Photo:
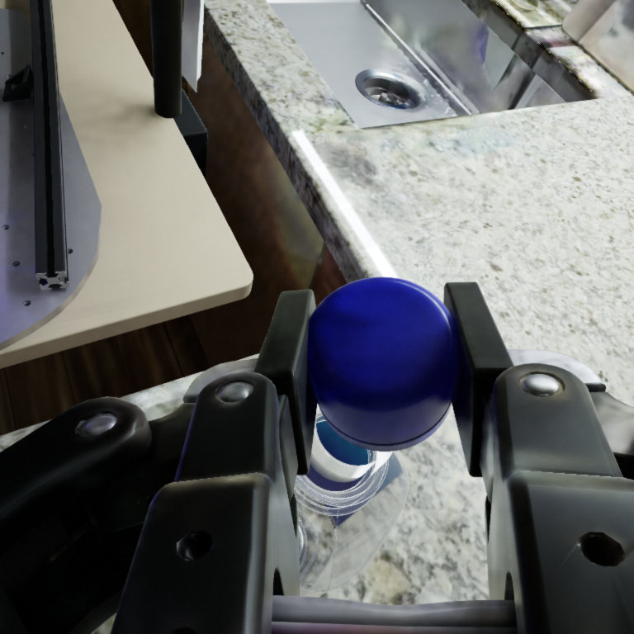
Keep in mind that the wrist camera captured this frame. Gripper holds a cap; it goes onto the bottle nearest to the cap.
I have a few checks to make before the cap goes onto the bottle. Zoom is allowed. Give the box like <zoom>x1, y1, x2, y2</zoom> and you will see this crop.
<zoom>260, 280, 500, 520</zoom>
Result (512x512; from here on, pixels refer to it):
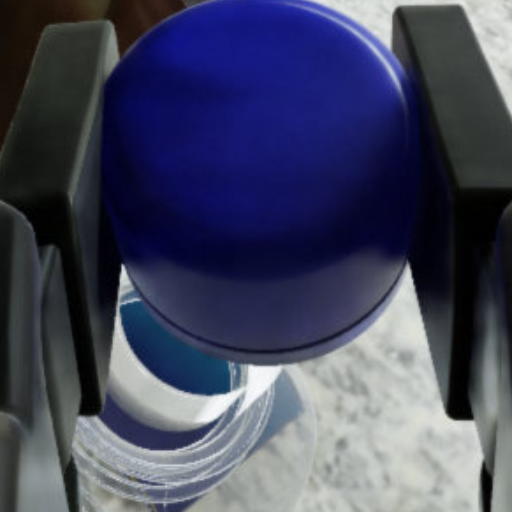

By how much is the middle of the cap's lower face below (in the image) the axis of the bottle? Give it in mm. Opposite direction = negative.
2

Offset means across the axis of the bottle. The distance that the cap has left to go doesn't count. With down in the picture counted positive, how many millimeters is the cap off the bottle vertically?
2 mm

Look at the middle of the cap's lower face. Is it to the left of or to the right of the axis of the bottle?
Left

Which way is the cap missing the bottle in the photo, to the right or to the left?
It's missing it to the left.

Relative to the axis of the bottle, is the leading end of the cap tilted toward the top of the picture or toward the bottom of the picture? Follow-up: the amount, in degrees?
Down, 0.1°

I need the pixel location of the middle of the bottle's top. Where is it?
(199, 313)

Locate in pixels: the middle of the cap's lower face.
(263, 226)

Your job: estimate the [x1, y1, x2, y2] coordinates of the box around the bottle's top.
[105, 226, 291, 410]

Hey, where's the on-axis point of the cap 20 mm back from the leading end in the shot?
(253, 129)

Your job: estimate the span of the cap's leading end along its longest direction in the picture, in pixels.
291 px

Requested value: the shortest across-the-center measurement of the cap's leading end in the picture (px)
261 px

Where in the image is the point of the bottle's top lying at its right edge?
(291, 321)

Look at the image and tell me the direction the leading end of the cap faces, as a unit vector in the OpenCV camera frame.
[0.15, 0.56, 0.82]

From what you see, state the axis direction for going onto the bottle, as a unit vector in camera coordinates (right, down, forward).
[-0.21, 0.55, 0.81]

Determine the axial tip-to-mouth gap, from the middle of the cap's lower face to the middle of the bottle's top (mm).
31 mm

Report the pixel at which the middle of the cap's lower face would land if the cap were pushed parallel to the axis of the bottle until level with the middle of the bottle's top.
(187, 329)

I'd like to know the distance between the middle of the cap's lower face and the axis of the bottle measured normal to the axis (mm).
3 mm
